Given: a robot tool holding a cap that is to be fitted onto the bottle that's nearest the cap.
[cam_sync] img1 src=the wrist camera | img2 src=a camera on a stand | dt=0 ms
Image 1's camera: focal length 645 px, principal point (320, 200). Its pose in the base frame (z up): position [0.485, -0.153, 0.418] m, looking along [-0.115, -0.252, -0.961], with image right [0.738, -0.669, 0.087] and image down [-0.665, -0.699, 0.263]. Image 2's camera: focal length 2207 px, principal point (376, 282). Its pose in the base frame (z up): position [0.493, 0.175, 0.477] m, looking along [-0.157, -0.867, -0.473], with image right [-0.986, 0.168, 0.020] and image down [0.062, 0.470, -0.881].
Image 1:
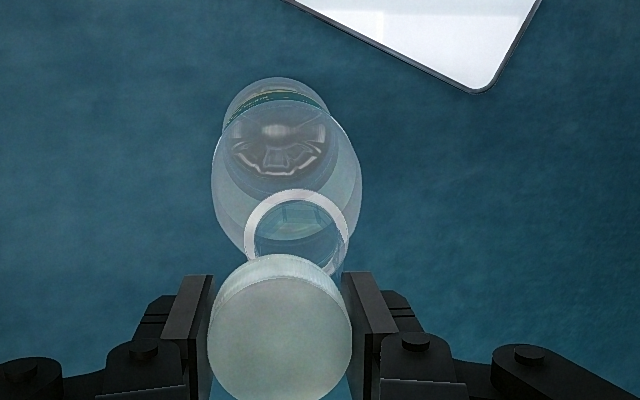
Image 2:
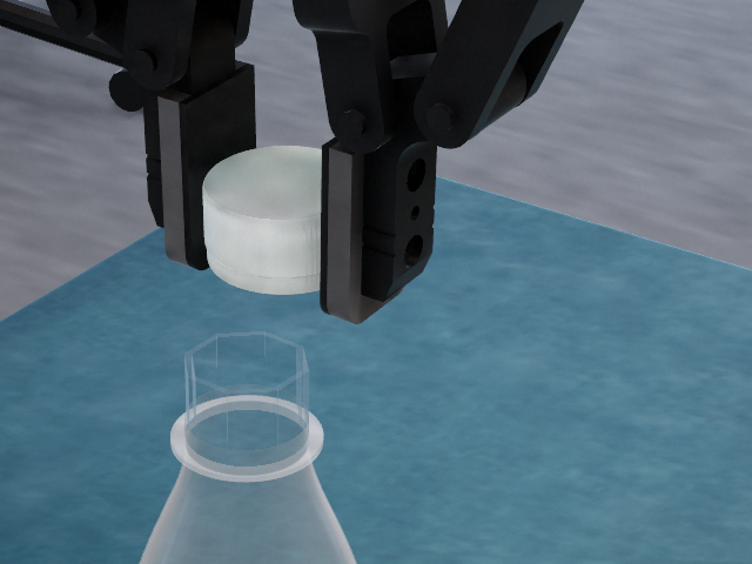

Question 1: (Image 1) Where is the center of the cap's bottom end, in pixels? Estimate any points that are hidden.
(278, 315)
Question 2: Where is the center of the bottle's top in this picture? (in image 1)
(299, 260)
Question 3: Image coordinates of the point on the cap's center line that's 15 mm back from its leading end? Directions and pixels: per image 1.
(280, 343)
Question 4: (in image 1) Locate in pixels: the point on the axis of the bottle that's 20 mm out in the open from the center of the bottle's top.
(304, 290)
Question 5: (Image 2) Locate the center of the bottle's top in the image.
(246, 362)
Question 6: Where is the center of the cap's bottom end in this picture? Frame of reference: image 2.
(285, 255)
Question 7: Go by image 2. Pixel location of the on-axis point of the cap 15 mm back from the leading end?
(284, 187)
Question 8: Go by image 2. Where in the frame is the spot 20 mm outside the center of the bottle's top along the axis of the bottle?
(245, 273)
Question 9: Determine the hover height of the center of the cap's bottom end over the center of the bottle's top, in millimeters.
24.0 mm
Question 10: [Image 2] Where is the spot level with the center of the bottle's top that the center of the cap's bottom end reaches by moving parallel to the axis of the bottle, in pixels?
(285, 361)
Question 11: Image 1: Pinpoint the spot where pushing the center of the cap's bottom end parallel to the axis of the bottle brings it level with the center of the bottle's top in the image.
(276, 276)
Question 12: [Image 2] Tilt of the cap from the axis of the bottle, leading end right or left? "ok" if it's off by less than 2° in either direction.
ok
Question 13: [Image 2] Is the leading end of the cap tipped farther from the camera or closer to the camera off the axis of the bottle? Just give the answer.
Farther
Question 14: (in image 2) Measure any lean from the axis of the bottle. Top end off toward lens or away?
toward
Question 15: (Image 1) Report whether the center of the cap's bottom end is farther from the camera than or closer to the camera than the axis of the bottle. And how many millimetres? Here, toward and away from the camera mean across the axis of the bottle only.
Farther, 3.9 mm
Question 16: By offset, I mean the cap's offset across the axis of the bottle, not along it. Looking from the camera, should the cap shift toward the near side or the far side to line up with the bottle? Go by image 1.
Near side
